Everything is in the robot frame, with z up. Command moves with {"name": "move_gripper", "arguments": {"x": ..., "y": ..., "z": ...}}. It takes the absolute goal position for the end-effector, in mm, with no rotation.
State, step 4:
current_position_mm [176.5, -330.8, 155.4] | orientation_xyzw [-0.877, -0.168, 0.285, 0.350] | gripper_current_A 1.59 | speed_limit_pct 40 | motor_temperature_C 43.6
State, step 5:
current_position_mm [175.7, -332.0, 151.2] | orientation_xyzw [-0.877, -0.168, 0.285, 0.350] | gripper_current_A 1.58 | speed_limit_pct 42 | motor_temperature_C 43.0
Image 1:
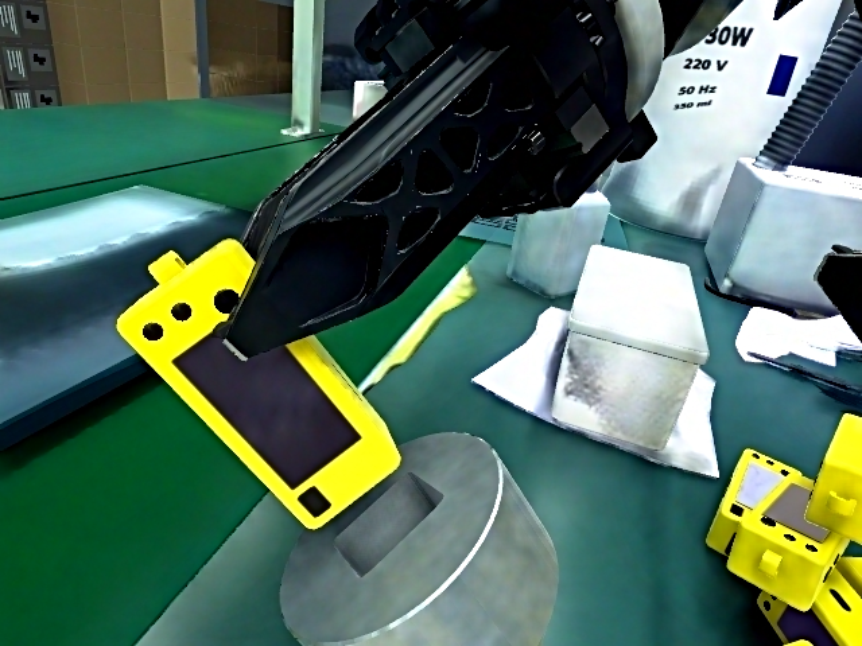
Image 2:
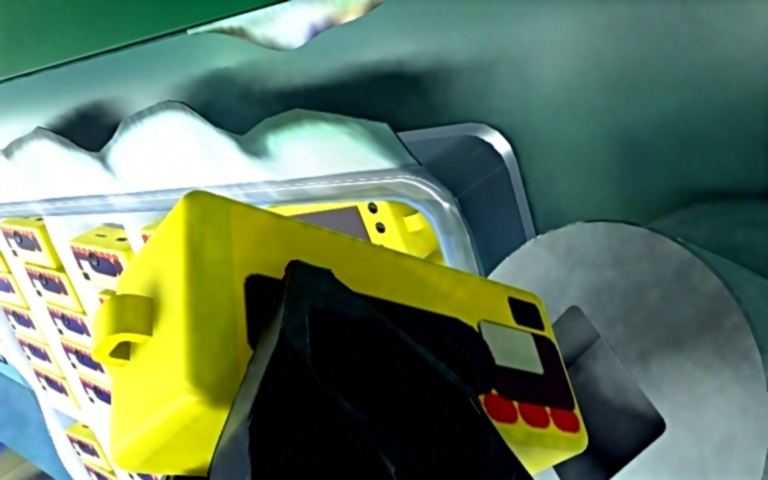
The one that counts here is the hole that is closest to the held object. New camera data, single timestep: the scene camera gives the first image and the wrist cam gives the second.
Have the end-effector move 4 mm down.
{"name": "move_gripper", "arguments": {"x": 175.7, "y": -332.0, "z": 147.2}}
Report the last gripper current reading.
1.58 A
